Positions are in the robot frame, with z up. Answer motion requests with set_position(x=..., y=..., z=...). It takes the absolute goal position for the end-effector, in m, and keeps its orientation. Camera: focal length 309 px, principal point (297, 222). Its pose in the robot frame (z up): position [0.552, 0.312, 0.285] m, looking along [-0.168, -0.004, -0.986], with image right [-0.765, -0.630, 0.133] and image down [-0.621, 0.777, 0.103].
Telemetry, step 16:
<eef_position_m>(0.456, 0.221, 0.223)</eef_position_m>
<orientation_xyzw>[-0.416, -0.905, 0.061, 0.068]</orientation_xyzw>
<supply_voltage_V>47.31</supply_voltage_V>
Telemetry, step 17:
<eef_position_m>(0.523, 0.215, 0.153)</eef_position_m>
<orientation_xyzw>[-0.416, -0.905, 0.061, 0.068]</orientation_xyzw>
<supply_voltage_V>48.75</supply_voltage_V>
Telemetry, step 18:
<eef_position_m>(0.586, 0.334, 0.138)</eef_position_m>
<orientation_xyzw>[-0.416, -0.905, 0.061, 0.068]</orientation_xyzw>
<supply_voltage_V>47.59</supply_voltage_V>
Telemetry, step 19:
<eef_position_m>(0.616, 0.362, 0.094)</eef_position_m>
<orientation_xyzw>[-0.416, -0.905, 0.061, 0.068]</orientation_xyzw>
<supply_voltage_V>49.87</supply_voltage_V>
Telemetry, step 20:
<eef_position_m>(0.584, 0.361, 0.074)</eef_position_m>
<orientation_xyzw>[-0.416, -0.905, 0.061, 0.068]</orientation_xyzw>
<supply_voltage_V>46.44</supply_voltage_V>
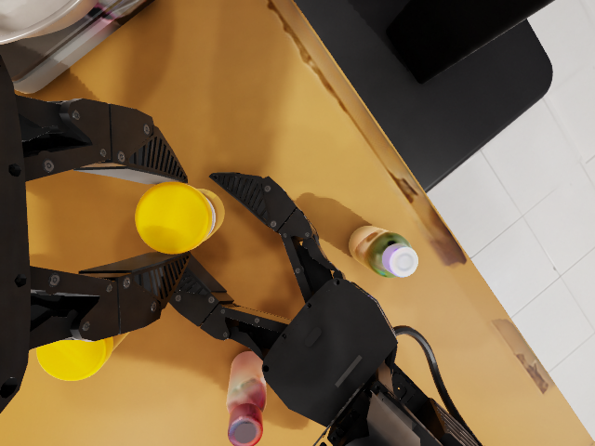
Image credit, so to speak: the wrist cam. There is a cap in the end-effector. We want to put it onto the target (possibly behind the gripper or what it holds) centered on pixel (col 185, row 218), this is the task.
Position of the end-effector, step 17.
(0.523, 0.215, 0.153)

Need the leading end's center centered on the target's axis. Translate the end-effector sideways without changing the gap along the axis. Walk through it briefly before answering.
Now at (0.584, 0.361, 0.074)
Move by (-0.002, 0.000, 0.000)
x: 0.584 - 0.002 = 0.582
y: 0.361 + 0.000 = 0.361
z: 0.074 + 0.000 = 0.074
Final answer: set_position(x=0.582, y=0.361, z=0.074)
